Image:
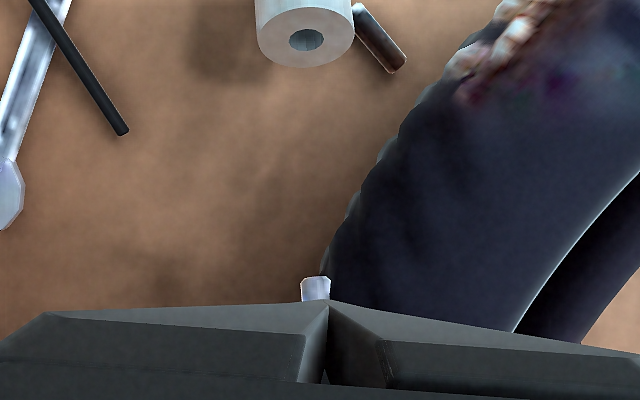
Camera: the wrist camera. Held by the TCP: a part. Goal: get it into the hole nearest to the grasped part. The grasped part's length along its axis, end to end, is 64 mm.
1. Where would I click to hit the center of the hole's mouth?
(306, 40)
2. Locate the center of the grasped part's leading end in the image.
(315, 277)
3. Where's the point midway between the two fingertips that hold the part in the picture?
(324, 328)
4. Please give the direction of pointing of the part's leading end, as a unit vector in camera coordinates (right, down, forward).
[-0.10, -0.96, 0.28]
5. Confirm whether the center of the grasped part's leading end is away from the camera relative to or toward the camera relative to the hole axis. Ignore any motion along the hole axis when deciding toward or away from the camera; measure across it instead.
Away
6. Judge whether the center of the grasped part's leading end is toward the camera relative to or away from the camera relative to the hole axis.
Away
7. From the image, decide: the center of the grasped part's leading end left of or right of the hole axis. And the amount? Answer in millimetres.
3.5 mm left
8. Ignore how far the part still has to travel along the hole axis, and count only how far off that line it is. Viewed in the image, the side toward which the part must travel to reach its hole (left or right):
Right
